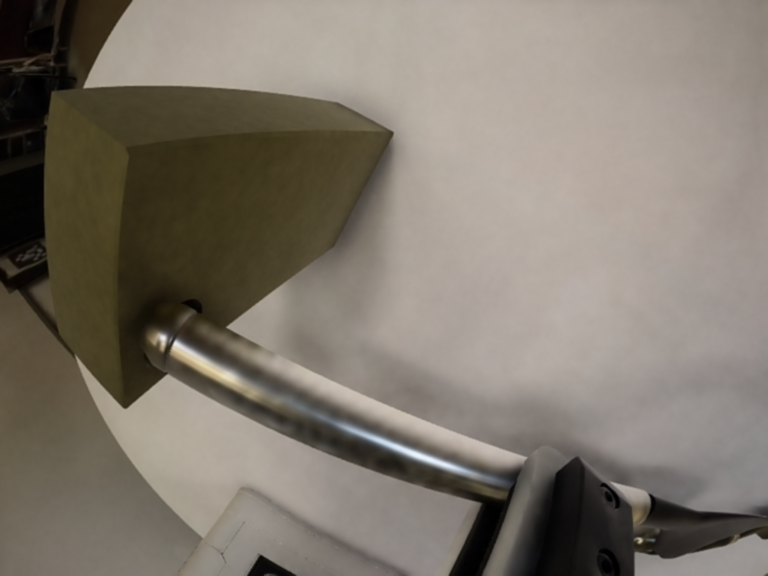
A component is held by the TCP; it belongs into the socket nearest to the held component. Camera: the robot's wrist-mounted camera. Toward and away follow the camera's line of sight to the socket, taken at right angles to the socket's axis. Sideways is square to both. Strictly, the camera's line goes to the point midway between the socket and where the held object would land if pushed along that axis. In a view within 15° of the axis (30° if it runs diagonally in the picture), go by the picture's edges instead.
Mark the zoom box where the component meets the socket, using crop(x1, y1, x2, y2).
crop(0, 120, 440, 560)
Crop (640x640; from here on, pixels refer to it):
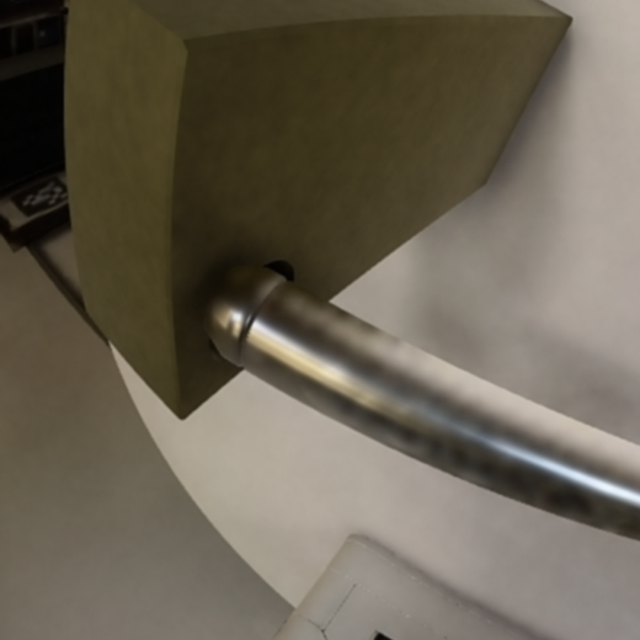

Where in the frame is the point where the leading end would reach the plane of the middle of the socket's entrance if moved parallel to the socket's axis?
(216, 292)

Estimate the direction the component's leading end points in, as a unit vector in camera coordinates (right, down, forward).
[-0.87, -0.48, -0.11]

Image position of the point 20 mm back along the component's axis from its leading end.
(373, 391)

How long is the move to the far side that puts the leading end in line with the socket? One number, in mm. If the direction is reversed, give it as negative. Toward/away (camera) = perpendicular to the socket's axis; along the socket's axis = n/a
10.8

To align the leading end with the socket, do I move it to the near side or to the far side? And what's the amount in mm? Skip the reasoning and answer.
far side, 10.8 mm

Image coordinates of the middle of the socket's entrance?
(253, 311)

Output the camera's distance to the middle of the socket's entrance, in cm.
6.9 cm

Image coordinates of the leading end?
(218, 293)

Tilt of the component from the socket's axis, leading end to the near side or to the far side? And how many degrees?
near side, 5.5°

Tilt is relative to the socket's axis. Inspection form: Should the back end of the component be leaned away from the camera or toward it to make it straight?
The back end should be leaned 5.5° toward the camera.
